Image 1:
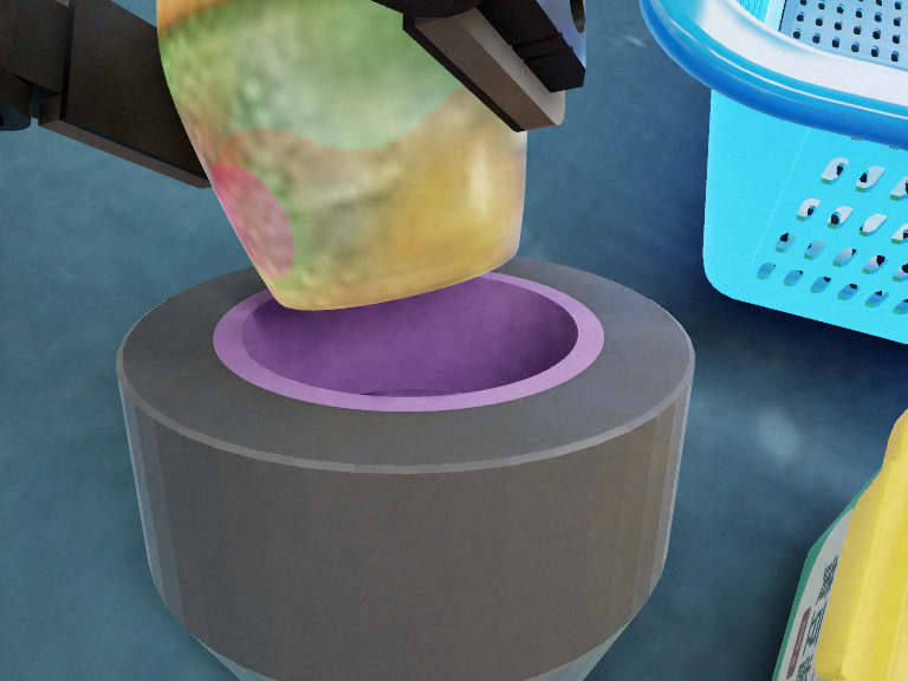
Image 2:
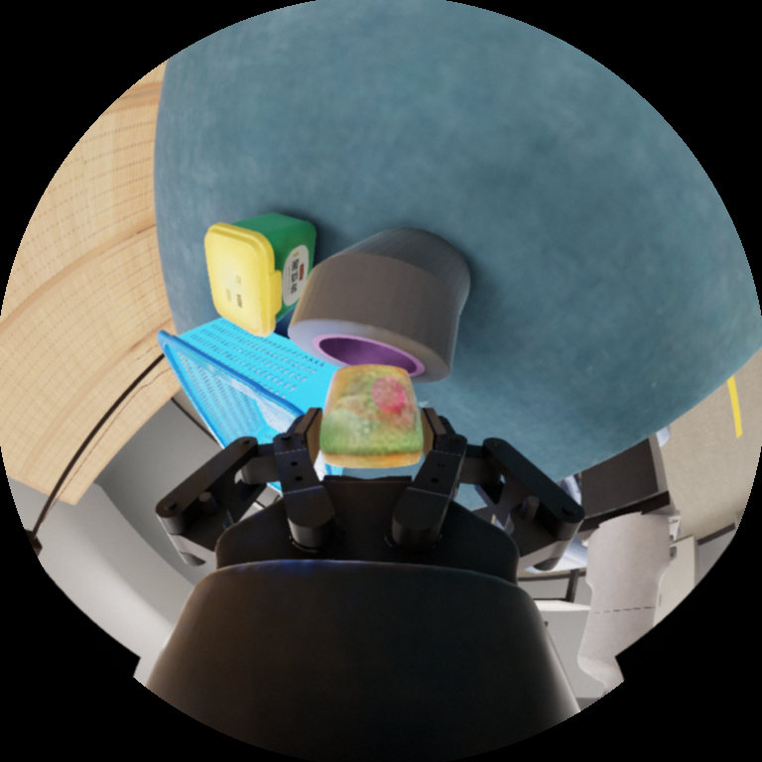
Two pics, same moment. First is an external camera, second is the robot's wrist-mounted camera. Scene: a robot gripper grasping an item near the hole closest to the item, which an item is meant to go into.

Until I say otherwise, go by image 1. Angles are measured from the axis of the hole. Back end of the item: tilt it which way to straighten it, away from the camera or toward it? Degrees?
Toward the camera, 8°
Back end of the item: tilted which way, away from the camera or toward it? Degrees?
Away from the camera, 8°
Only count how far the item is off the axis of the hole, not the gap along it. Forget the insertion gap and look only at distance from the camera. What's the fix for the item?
Move it toward the camera.
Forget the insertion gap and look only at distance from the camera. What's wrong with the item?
Too far from the camera.
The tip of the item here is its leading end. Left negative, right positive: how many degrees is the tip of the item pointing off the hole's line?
12°
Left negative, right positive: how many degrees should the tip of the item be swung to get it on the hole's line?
-12°
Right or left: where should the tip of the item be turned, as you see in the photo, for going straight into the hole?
left
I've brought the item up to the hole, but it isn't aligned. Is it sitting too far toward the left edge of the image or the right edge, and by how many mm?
The left edge, 2.1 mm
